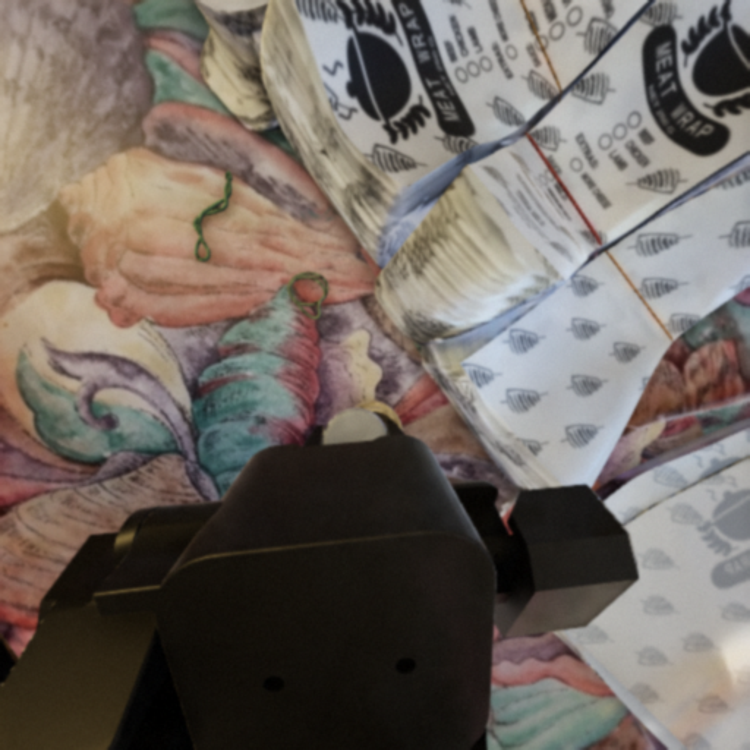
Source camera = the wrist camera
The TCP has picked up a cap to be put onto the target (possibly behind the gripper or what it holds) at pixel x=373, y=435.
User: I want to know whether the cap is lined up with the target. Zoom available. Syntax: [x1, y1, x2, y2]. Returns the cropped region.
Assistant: [280, 350, 460, 530]
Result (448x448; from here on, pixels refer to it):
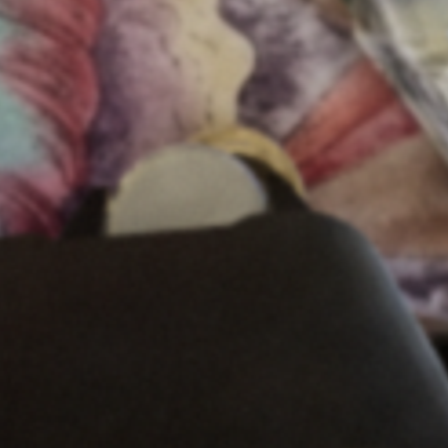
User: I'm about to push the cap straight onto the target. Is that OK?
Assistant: Not yet. Shift the cap 11 mm right and 2 mm up in the image. Then slide it straight on.
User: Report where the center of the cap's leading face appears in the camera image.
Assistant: (189, 221)
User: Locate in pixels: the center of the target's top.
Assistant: (232, 211)
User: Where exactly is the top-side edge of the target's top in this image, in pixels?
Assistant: (232, 144)
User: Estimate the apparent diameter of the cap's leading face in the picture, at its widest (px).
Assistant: 159 px
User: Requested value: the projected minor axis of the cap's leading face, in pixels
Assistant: 155 px
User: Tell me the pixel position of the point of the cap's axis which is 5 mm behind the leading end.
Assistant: (189, 227)
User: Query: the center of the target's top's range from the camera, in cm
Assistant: 17.8 cm
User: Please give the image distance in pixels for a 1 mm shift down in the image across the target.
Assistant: 3.9
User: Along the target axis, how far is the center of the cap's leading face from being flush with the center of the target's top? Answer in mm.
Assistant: Unclear when looking along the axis: about 0 to 10 mm. A look from the side would settle it.
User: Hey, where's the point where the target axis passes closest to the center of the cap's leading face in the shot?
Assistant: (233, 213)
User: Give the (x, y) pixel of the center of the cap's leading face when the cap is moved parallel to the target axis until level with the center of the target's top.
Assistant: (189, 218)
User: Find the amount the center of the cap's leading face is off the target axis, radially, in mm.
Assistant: 11 mm
